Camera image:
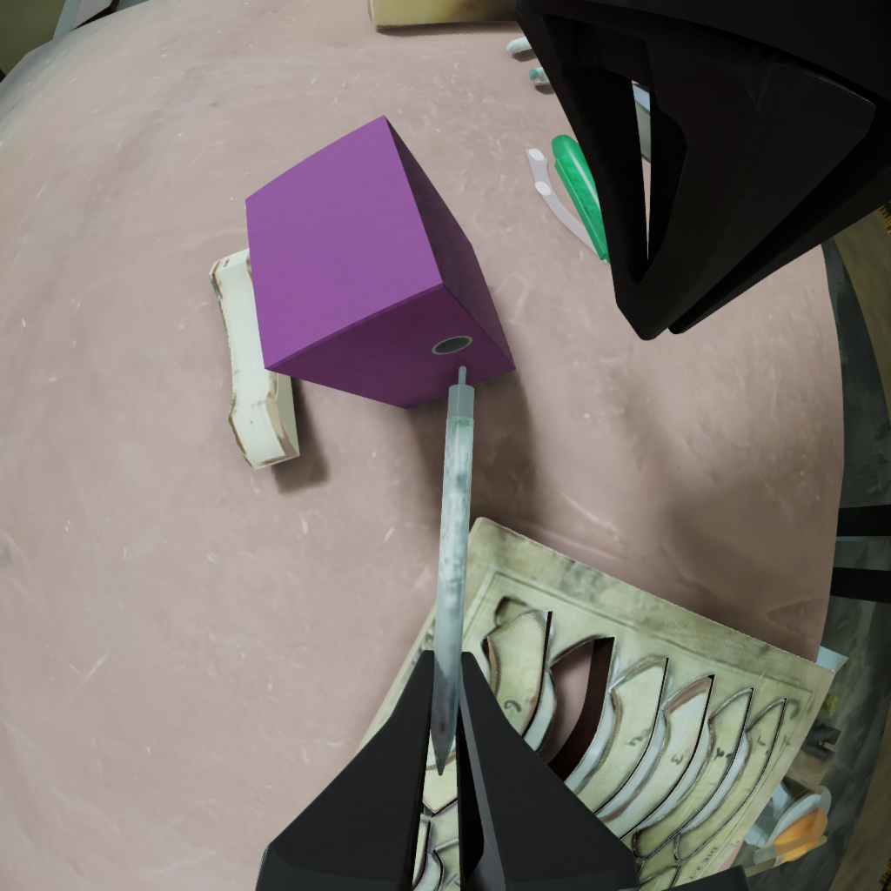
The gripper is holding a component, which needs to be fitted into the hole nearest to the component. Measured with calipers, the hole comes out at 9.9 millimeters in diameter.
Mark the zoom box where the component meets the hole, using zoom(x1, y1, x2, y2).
zoom(360, 320, 550, 510)
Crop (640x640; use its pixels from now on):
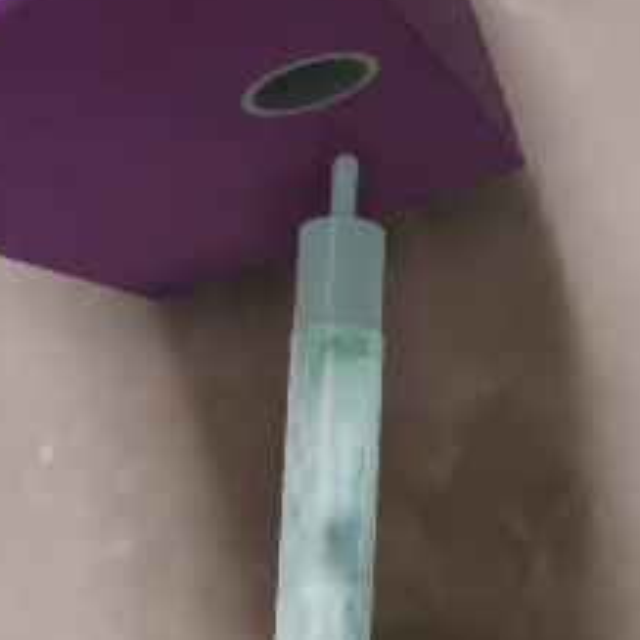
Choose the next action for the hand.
Swing the component's tail end 18° right and 8° farther from the camera, pivoting on its leading end. Shift the component 1.1 mm left and 8.4 mm closer to the camera. Then push it straight in.
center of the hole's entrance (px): (310, 85)
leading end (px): (345, 155)
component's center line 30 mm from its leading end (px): (329, 495)
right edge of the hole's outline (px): (368, 67)
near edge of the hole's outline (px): (303, 64)
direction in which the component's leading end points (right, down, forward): [0.05, -0.97, 0.23]
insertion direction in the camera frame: [-0.27, -0.95, 0.14]
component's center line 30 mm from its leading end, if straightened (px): (446, 487)
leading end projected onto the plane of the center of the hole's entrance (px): (332, 113)
